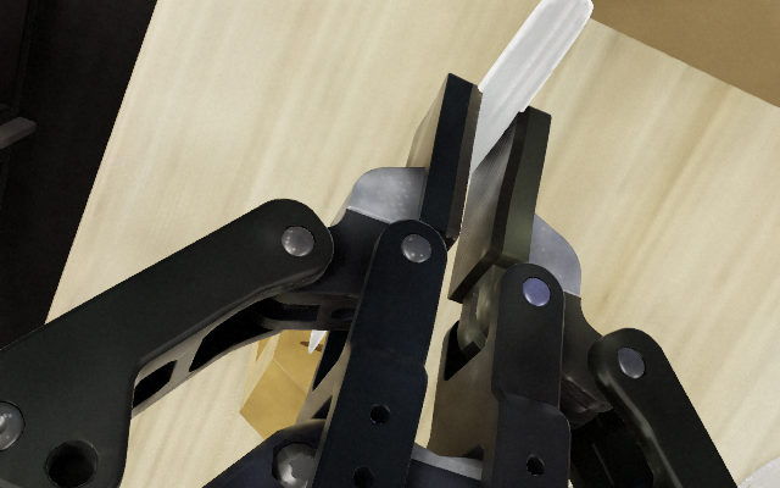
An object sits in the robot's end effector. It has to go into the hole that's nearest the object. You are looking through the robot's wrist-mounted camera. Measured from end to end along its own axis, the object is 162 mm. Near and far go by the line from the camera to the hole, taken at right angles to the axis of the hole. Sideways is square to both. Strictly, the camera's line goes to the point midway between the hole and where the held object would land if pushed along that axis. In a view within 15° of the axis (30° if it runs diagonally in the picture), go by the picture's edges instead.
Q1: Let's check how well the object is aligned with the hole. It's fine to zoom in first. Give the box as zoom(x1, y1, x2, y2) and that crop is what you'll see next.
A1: zoom(280, 290, 420, 430)
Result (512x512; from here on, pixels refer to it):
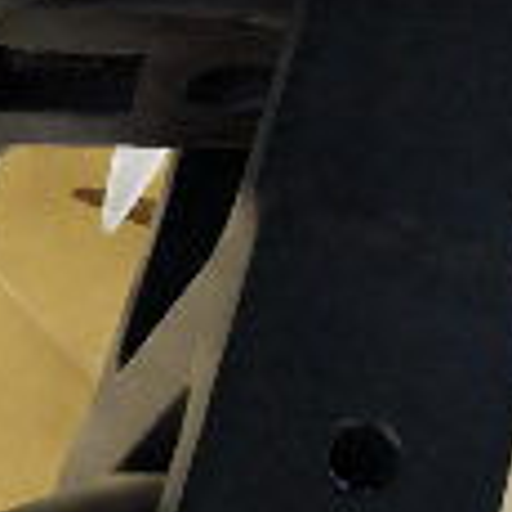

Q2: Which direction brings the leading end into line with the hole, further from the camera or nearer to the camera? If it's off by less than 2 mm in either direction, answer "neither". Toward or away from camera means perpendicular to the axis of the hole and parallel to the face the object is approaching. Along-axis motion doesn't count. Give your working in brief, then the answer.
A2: Leading end at (197, 256), hole at (191, 228)
Gap along the axis ≈ 3.3 mm
Pushed straight in, it lands at (183, 275)
Its miss has a component of 42.2 px nearer to the camera
Scale that way ≈ 8.75 px/mm
Offset = 42.2 / 8.75 = 4.8 mm
=> Further

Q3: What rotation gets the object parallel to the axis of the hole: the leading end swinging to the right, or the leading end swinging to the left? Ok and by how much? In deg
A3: 1° left

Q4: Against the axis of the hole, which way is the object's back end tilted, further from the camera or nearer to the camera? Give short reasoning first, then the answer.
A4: If it were straight, the object would be seen about 38° from end-on
It's seen about 26° from end-on
Its back end leans 38 - 26 = 12° nearer to the camera, so its leading end points further from the camera
=> Nearer

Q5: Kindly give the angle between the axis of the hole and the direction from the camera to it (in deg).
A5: 39

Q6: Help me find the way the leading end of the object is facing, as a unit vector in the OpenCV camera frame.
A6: [-0.30, 0.49, 0.82]

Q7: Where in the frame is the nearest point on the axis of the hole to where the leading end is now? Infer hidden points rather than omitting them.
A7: (204, 209)
